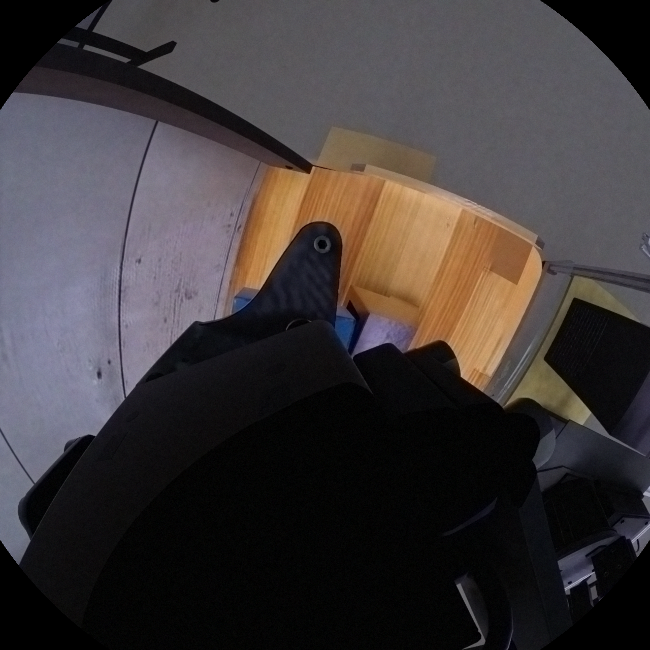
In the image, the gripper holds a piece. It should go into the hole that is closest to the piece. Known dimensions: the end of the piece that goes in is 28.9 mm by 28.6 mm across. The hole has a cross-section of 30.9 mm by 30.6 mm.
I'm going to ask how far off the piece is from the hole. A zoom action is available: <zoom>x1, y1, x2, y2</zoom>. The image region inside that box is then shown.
<zoom>260, 250, 440, 430</zoom>
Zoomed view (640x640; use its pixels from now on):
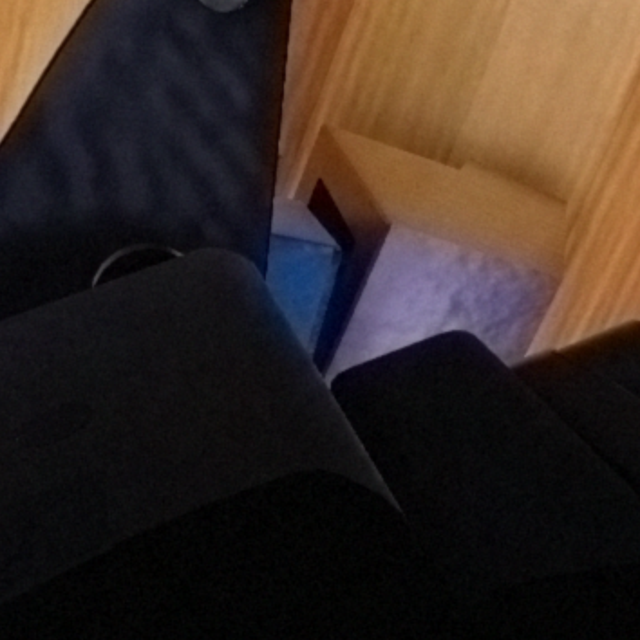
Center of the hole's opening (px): (303, 287)
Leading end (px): (301, 309)
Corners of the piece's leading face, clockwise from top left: (305, 200), (348, 249), (296, 431), (263, 356)
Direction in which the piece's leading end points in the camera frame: [0.96, 0.19, 0.20]
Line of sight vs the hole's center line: 73°
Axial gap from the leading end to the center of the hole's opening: 2.7 mm
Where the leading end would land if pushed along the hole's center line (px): (317, 313)

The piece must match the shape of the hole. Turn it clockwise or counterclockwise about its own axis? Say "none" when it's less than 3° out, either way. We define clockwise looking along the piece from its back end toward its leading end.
Clockwise

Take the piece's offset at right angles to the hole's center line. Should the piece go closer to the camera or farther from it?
Farther

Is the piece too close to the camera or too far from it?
Too close

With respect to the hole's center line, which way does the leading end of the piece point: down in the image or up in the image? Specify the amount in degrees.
Up, 5°
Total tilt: 5°
